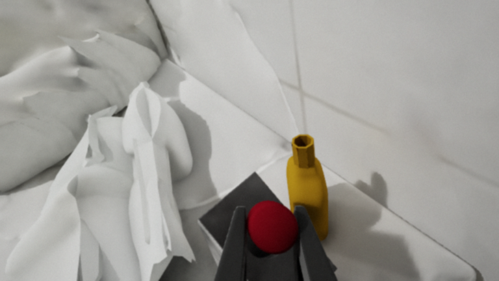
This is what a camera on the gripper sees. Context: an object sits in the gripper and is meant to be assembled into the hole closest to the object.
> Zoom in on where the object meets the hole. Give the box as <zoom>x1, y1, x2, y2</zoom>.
<zoom>190, 171, 300, 281</zoom>
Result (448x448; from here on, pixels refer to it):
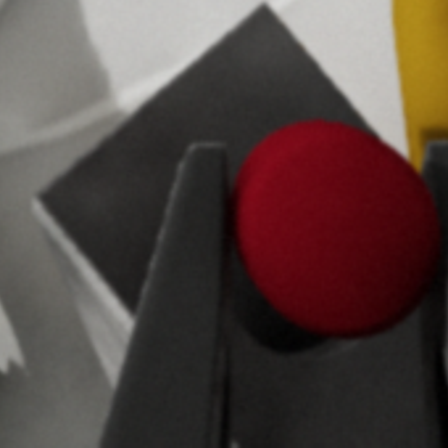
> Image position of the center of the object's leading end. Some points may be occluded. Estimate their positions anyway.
(324, 219)
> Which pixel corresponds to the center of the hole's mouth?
(302, 268)
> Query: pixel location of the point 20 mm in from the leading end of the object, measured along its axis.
(357, 234)
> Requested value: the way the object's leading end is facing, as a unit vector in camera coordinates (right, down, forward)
[-0.07, 0.19, 0.98]
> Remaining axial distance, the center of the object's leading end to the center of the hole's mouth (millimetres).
Unclear from nearly end-on: roughly 14 to 31 mm. A side view would help.
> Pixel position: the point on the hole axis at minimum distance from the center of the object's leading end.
(363, 267)
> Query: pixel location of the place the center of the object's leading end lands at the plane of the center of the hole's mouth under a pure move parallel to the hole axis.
(270, 229)
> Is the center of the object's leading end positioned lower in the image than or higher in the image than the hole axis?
Higher
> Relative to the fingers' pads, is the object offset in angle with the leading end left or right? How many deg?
Left, 5°
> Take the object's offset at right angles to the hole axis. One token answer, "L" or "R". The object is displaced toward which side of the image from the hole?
L
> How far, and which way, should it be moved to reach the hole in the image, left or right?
3.6 mm right
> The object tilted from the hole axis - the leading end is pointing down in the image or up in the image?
Up
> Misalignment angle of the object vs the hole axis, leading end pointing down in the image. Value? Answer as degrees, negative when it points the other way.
-5
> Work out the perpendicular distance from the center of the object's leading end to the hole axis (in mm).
5.6 mm
